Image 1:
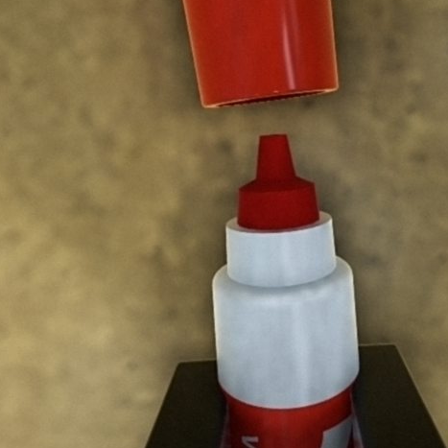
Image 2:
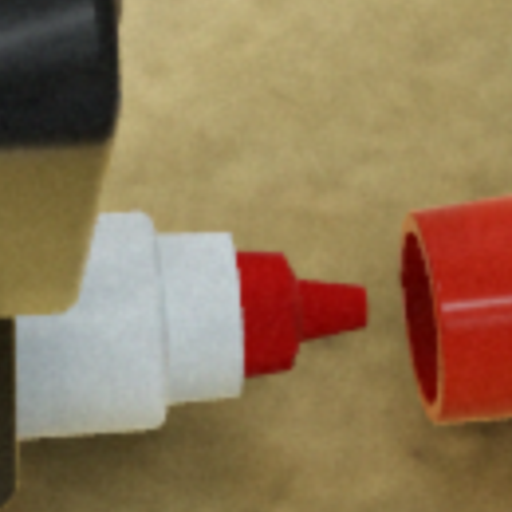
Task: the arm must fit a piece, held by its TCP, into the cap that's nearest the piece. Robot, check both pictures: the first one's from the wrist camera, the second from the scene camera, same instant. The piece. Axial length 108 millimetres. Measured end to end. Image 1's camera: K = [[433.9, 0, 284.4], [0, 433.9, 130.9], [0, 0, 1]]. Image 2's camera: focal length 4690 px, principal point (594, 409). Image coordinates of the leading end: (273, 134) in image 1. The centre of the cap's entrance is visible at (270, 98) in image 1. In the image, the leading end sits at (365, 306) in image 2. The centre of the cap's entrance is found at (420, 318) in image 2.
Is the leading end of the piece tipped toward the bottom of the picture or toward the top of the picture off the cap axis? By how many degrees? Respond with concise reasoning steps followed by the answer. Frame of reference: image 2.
Leading end at (365, 306)
20 mm back along its center line: (100, 323)
If it were straight, that would be at (102, 340)
The difference has a component of 16.6 px toward the top of the picture
At about 13.38 px/mm, that's 16.6 / 13.38 = 1.2 mm
Its tail end leans asin(1.2 / 20) = 3° that way, so its leading end points toward the bottom of the picture
So: 3° down
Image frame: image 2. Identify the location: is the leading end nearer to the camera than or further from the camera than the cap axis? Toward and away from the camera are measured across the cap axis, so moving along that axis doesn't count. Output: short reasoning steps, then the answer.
Image 2: leading end at (365, 306), cap at (420, 318)
Image 1: leading end at (273, 134), cap at (270, 98)
Let g be the gap along the axis, d the offset away from image 2's camera, and s the offset downward in image 2
s ≈ -1.4 mm
In image 2 it looks 4.1 mm out along the axis: 0.99 g + 0.17 d = 4.1
In image 1 it looks -0.3 mm across the axis (right is positive): -0.67 d + 0.74 s = -0.3
Solving: g = 4.3 mm, d = -1.1 mm
So: Nearer
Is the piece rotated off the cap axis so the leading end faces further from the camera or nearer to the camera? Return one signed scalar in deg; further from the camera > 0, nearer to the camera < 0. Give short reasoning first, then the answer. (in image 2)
If it were straight, the piece would be seen about 81° from end-on
It's seen about 83° from end-on
Its tail end leans 83 - 81 = 2° further from the camera, so its leading end points nearer to the camera
So: -2
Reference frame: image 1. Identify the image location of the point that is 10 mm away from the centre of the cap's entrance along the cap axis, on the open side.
(281, 180)
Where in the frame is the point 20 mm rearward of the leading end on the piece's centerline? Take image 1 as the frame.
(284, 303)
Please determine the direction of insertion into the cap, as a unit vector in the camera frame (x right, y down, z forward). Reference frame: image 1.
[-0.13, -0.99, -0.04]
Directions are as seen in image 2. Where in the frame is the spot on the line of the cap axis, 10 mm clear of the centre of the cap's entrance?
(291, 334)
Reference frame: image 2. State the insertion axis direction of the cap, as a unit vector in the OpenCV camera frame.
[0.97, -0.13, 0.20]
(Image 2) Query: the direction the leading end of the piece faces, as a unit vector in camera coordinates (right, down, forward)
[0.98, -0.07, 0.17]
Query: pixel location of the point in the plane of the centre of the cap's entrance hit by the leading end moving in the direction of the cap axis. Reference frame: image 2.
(420, 299)
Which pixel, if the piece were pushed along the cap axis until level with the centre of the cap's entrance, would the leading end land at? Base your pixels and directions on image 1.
(268, 98)
